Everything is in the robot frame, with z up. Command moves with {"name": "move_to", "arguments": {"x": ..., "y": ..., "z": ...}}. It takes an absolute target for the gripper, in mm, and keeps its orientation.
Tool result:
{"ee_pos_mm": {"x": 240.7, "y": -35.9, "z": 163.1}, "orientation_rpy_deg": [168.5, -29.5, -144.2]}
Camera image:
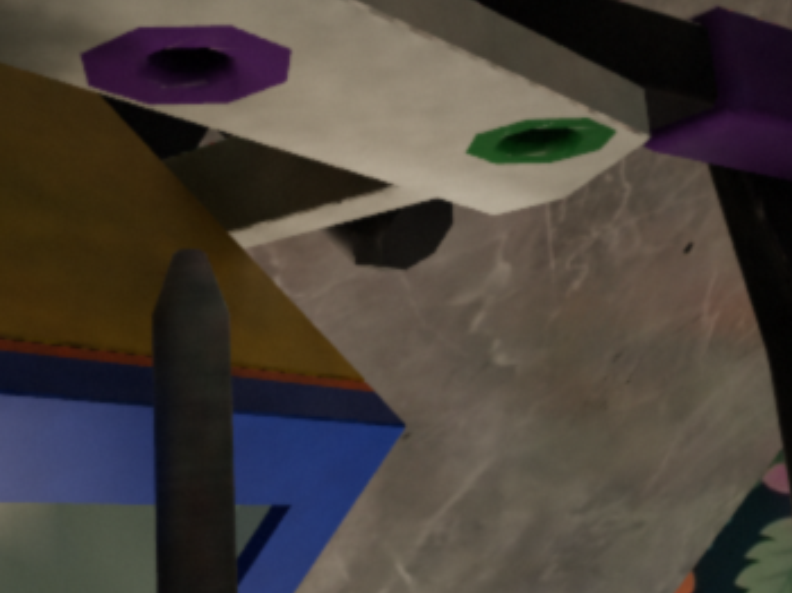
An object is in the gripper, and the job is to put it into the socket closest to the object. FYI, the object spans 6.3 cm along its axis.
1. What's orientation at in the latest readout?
[168.5, -29.5, -144.2]

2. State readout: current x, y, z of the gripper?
{"x": 240.7, "y": -35.9, "z": 163.1}

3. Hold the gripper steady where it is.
{"name": "move_to", "arguments": {"x": 240.7, "y": -35.9, "z": 163.1}}
